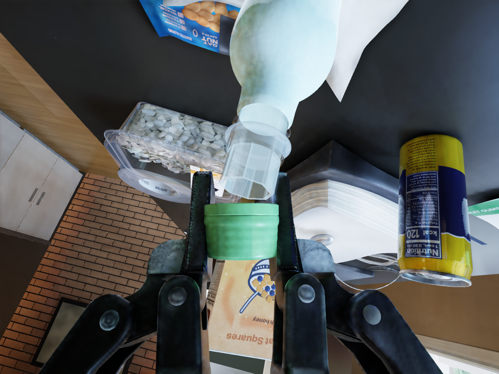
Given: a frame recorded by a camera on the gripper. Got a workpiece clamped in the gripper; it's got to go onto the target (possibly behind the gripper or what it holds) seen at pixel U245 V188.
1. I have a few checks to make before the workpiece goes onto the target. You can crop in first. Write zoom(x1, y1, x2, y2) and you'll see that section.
zoom(180, 150, 310, 280)
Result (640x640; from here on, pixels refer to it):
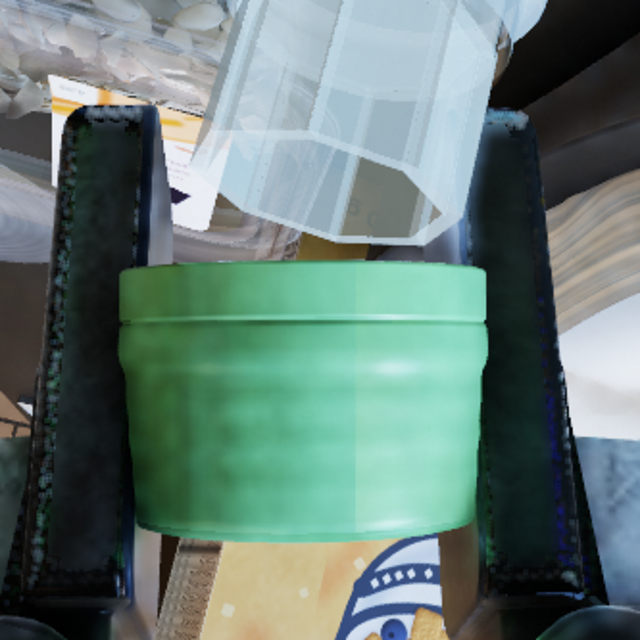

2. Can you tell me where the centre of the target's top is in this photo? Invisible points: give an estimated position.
[323, 191]

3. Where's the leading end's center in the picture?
[303, 271]

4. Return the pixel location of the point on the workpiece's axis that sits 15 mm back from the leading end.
[303, 485]

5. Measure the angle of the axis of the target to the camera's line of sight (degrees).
68.7 degrees

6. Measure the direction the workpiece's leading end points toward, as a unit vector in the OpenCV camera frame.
[-0.01, -0.99, 0.13]

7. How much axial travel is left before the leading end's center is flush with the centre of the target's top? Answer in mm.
6.6 mm

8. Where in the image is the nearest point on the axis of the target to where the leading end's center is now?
[301, 274]

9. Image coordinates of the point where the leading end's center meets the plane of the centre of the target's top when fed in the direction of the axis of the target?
[325, 188]

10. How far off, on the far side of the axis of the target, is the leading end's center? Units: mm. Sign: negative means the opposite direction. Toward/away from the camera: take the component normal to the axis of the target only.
-0.6

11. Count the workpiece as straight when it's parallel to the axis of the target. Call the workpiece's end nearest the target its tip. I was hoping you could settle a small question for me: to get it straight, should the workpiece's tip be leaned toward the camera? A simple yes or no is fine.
No

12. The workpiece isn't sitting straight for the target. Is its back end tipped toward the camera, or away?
Away

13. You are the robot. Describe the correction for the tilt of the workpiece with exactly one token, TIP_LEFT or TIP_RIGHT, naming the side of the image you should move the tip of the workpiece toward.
TIP_RIGHT

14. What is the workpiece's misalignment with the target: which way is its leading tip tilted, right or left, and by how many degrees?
Left, 14.8 degrees
